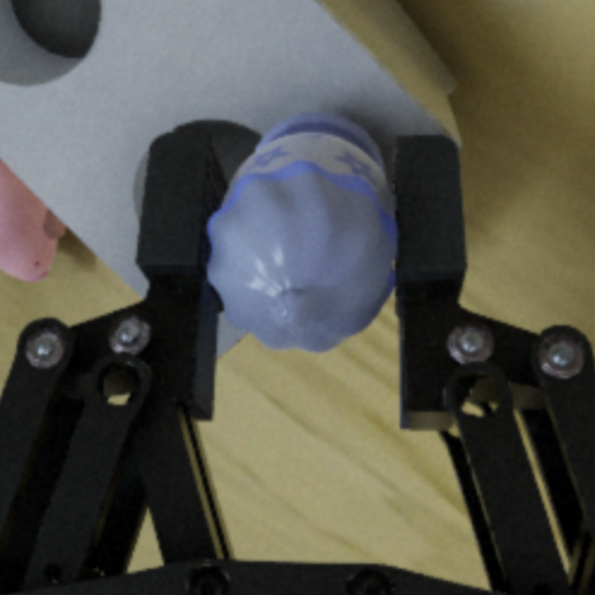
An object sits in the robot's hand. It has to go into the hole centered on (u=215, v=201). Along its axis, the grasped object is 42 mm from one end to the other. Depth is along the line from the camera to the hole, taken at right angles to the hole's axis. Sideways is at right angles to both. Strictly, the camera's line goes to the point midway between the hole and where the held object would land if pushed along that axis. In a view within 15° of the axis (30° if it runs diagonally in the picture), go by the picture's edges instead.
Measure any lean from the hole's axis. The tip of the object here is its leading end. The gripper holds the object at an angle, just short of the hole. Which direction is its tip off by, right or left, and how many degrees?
Left, 1.8 degrees

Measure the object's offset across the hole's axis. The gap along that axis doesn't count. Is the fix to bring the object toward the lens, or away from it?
Away from the lens, 11.6 mm.

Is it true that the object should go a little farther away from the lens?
Yes

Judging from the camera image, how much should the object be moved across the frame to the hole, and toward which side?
12.8 mm toward the left

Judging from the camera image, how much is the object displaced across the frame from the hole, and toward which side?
12.8 mm toward the right

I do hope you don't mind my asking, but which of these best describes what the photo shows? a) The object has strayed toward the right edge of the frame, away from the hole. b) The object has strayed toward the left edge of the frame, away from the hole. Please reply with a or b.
a

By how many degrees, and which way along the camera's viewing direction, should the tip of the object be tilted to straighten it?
3.4° away from the camera
